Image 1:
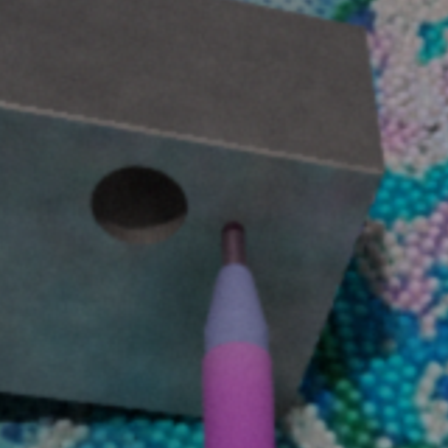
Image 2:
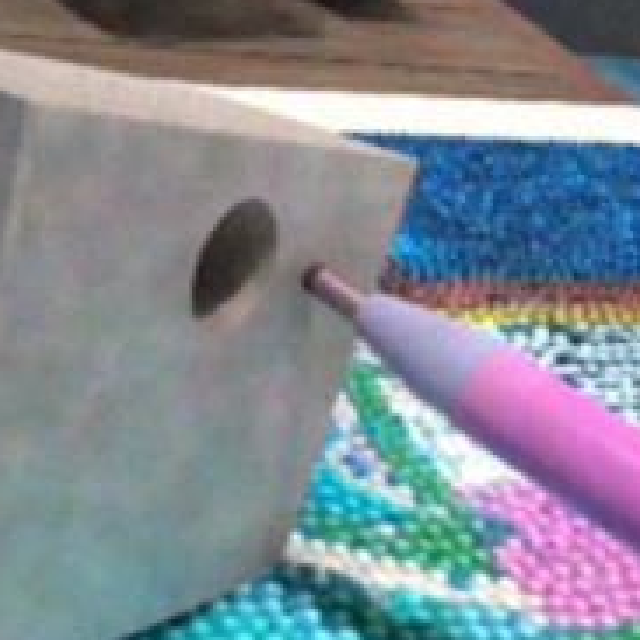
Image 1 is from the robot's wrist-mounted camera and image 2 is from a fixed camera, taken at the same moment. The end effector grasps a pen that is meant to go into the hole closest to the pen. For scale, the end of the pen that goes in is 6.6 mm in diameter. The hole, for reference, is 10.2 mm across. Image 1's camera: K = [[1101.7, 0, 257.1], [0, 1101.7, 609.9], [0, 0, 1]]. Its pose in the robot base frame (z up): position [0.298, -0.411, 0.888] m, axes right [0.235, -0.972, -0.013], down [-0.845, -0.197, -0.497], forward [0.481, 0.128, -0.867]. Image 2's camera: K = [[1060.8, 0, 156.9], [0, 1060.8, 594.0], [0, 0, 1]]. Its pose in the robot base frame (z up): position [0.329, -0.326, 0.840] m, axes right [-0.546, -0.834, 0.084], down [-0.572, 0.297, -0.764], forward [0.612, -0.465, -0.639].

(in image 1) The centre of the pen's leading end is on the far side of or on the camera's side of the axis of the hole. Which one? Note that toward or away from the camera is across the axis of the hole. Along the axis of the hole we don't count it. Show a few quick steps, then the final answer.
Image 1: leading end at (233, 228), hole at (139, 206)
Image 2: leading end at (309, 274), hole at (235, 269)
Let g be the gap along the axis, d the offset away from image 1's camera, and s the offset to the right in image 1
s ≈ 10.0 mm
In image 1 it looks 1.5 mm out along the axis: 0.64 g + 0.76 d - 0.05 s = 1.5
In image 2 it looks -1.9 mm across the axis (down is positive): 0.92 d - 0.39 s = -1.9
Solving: g = 0.5 mm, d = 2.2 mm
Final answer: Far side

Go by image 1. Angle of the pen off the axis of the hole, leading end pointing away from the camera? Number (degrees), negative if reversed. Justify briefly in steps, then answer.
Leading end at (233, 228)
20 mm back along its center line: (237, 390)
If it were straight, that would be at (238, 368)
The difference has a component of 25.5 px away from the camera
At about 6.76 px/mm, that's 25.5 / 6.76 = 3.8 mm
Its back end leans asin(3.8 / 20) = 11° that way, so its leading end points towards the camera
Final answer: -11
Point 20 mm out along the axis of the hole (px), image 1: (135, 347)
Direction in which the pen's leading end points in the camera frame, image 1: [-0.03, -0.95, 0.33]
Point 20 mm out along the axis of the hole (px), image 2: (475, 369)
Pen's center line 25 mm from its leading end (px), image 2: (569, 446)
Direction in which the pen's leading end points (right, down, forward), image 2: [-0.72, -0.61, 0.34]
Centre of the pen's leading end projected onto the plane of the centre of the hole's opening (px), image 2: (304, 272)
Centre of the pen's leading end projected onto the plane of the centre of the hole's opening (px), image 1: (233, 225)
